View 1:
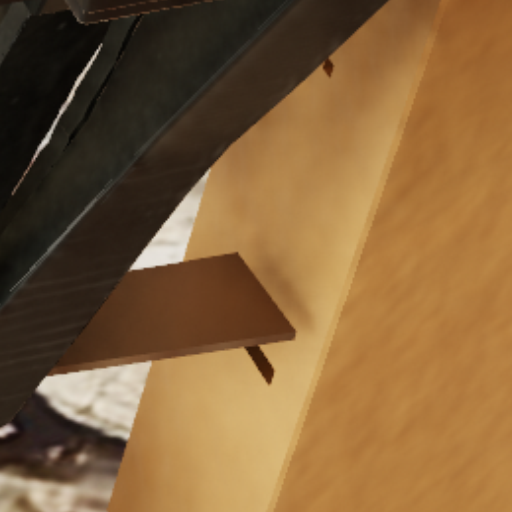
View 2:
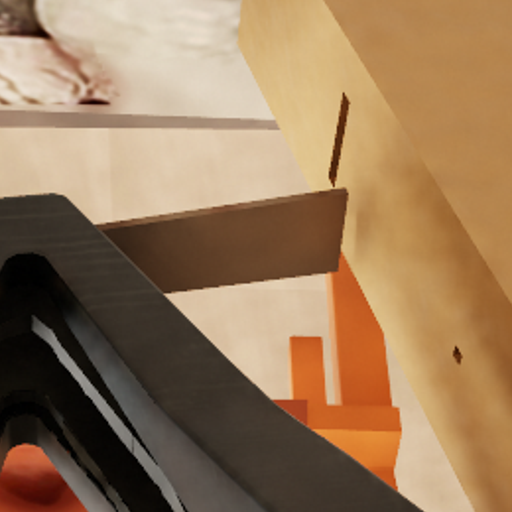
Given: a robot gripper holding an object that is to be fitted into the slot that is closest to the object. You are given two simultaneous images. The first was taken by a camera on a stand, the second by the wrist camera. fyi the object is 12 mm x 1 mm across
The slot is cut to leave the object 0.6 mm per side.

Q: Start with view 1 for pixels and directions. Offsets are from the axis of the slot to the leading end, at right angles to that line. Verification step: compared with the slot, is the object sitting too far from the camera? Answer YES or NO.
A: NO
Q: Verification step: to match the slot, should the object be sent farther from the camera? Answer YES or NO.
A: YES
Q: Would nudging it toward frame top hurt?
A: Yes
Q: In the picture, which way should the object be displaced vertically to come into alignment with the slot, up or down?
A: Down
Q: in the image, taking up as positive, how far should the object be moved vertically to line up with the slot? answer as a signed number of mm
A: -3 mm
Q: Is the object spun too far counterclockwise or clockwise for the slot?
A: Counterclockwise
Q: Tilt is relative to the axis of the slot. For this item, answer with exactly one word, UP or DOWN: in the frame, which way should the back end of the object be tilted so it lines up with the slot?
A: UP
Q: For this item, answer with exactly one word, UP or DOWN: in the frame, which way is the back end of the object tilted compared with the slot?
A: DOWN
